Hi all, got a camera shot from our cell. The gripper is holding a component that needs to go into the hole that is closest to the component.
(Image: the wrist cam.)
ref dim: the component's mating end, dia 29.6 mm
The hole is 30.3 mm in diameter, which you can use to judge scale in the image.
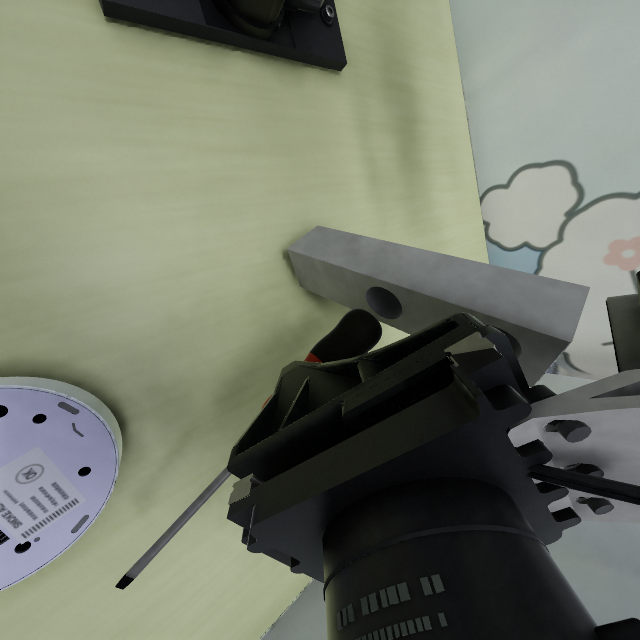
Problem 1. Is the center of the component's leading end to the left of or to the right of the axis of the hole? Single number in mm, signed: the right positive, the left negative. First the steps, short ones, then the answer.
Leading end at [371, 318], hole at [383, 303]
Gap along the axis ≈ 16.3 mm
Pushed straight in, it lands at [383, 303]
Its miss has a component of 0.4 px to the right
Scale that way ≈ 1.38 px/mm
Offset = 0.4 / 1.38 = 0.3 mm
Answer: 0.3

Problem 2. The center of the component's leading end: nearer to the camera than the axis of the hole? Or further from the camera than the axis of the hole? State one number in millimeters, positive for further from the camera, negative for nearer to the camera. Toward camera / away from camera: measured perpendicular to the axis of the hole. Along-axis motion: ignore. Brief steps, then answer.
Leading end at [371, 318], hole at [383, 303]
Gap along the axis ≈ 16.3 mm
Pushed straight in, it lands at [383, 303]
Its miss has a component of 0.1 px further from the camera
Scale that way ≈ 0.84 px/mm
Offset = 0.1 / 0.84 = 0.1 mm
Answer: 0.1

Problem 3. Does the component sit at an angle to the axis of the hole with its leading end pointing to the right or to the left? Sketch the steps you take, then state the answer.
Leading end at [371, 318]
50 mm back along its center line: [322, 370]
If it were straight, that would be at [326, 369]
The difference has a component of 2.3 px to the left
At about 1.57 px/mm, that's 2.3 / 1.57 = 1.5 mm
Its back end leans asin(1.5 / 50) = 2° that way, so its leading end points to the right
Answer: right

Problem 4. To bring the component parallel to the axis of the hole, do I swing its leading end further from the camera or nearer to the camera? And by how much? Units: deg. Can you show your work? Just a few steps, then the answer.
If it were straight, the component would be seen about 57° from end-on
It's seen about 69° from end-on
Its back end leans 69 - 57 = 12° further from the camera, so its leading end points nearer to the camera
Answer: 12 degrees further

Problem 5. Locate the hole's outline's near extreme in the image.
[392, 293]

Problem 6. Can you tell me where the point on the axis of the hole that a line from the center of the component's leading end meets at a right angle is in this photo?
[370, 317]
